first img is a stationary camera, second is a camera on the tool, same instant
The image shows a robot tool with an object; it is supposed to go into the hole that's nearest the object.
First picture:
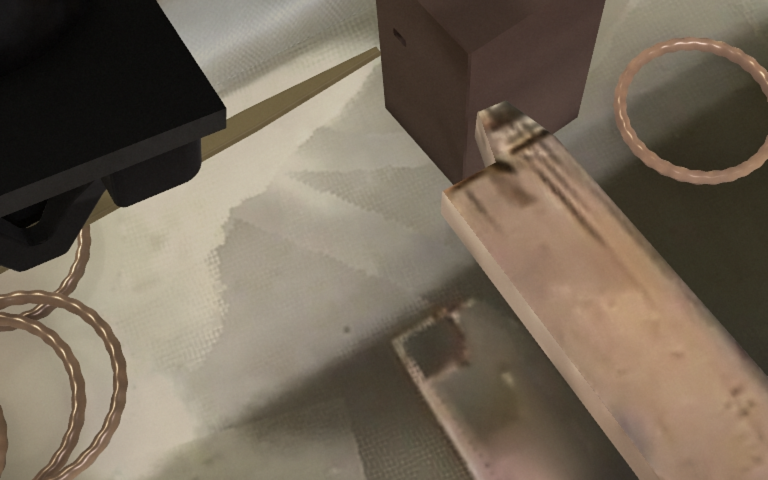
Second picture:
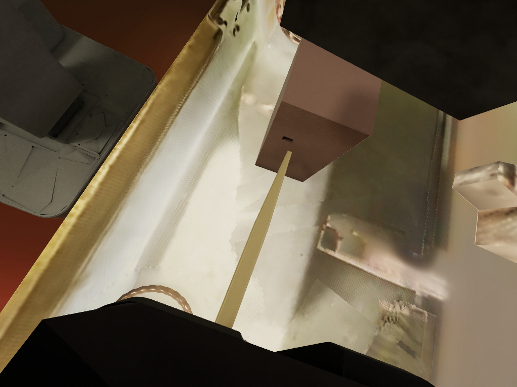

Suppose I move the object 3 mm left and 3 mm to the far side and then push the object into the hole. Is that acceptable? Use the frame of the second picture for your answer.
No. Tilt the object's tail end 4° right, pivoting on its leading end. Then make that move, and push it straight in.
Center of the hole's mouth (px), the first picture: [399, 37]
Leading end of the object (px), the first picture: [378, 50]
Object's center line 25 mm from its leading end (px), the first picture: [303, 91]
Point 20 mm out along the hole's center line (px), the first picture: [344, 72]
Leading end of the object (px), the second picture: [289, 152]
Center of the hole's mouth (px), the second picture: [287, 139]
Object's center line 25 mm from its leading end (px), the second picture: [273, 193]
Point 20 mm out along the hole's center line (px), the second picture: [278, 171]
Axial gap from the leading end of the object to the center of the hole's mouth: 9 mm
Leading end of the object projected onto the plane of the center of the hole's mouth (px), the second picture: [293, 137]
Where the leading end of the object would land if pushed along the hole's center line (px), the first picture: [404, 34]
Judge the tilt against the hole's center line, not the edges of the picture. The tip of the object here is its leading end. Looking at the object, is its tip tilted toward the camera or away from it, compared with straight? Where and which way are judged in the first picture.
toward
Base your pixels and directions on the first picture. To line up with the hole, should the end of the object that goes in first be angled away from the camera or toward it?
away
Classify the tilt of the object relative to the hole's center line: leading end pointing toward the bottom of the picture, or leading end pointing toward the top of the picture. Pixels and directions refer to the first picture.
Down
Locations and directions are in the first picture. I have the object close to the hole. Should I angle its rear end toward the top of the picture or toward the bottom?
Bottom
